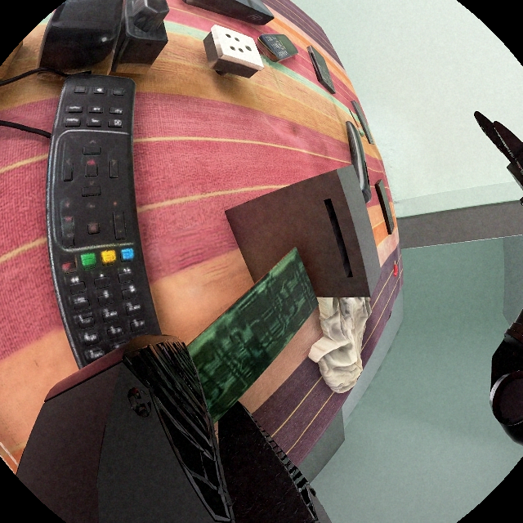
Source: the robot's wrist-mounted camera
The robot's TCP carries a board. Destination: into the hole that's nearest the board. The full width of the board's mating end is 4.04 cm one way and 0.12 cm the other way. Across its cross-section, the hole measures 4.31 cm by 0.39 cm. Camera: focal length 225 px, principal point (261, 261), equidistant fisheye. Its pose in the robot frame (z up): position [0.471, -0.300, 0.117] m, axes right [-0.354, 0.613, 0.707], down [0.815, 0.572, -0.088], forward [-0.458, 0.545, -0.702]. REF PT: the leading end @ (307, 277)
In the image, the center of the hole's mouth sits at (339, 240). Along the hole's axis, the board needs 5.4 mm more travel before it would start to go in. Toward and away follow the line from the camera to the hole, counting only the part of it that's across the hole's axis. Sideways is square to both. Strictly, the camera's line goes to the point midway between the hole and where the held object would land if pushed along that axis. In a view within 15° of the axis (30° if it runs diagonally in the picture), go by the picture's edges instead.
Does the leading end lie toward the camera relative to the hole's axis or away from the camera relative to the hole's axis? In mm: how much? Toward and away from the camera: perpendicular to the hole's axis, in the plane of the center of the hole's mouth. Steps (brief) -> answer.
Leading end at (307, 277), hole at (339, 240)
Gap along the axis ≈ 5.4 mm
Pushed straight in, it lands at (312, 272)
Its miss has a component of 42.6 px away from the camera
Scale that way ≈ 1.5 px/mm
Offset = 42.6 / 1.5 = 28.4 mm
Answer: away, 28.4 mm
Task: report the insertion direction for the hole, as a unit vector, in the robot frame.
[-0.88, 0.48, 0.00]
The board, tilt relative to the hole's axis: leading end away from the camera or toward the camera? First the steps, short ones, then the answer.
If it were straight, the board would be seen about 42° from end-on
It's seen about 52° from end-on
Its tail end leans 52 - 42 = 10° away from the camera, so its leading end points toward the camera
Answer: toward
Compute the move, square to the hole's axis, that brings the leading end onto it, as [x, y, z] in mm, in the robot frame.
[-8.2, -14.9, 22.8]
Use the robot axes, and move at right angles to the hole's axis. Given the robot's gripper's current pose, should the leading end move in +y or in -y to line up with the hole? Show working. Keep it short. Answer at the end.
Move right ≈ -0.8 mm, along [0.39, 0.72, 0.58]
Move away from the camera ≈ -28.4 mm, along [0.28, 0.50, -0.82]
y: -0.8 × 0.72 + -28.4 × 0.5 = -14.8 mm
Answer: -y
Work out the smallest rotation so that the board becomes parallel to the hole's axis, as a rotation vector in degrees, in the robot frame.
[-3, -6, -7]
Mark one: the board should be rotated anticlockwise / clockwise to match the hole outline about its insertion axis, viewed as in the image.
anticlockwise
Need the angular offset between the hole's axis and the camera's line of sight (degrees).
30°
